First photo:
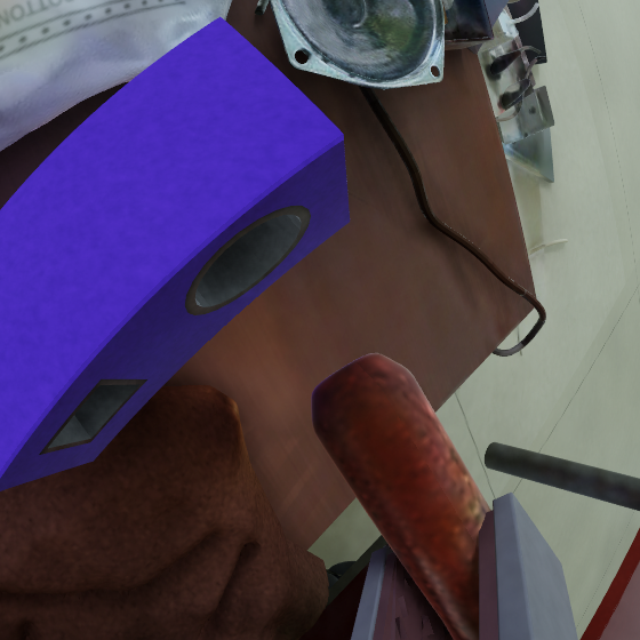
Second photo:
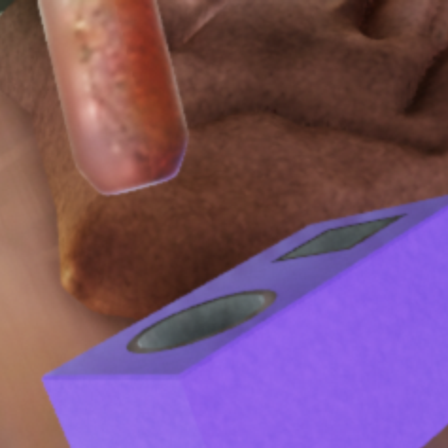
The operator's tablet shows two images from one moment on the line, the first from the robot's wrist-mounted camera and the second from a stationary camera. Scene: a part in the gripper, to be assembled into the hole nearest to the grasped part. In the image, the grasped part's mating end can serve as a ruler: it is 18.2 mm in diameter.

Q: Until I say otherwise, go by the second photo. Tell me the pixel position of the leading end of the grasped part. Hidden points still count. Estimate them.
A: (140, 187)
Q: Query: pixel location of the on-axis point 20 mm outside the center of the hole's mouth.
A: (155, 205)
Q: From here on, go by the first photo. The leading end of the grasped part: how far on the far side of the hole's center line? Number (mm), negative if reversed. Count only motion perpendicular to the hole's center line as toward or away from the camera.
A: 1.6
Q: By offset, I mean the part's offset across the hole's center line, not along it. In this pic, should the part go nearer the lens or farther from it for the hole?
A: Nearer
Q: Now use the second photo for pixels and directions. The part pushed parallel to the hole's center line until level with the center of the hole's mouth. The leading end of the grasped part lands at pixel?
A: (191, 322)
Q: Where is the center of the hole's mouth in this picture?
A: (199, 320)
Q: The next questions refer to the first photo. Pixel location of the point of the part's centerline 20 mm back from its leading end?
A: (406, 475)
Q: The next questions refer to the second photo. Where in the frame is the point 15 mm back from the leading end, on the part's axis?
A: (118, 93)
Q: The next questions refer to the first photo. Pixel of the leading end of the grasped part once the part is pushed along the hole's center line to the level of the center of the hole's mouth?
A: (253, 262)
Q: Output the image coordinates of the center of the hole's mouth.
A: (249, 261)
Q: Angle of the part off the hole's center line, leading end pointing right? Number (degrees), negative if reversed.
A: 9
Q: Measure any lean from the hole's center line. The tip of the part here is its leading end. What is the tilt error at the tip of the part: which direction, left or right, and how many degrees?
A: Right, 9°
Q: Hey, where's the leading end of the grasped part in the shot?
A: (342, 369)
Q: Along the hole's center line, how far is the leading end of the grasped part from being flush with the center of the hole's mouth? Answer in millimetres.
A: 23.4 mm
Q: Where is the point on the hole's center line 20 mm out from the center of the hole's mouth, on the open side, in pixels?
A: (326, 354)
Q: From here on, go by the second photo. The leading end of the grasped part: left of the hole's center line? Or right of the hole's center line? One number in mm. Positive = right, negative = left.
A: -1.3
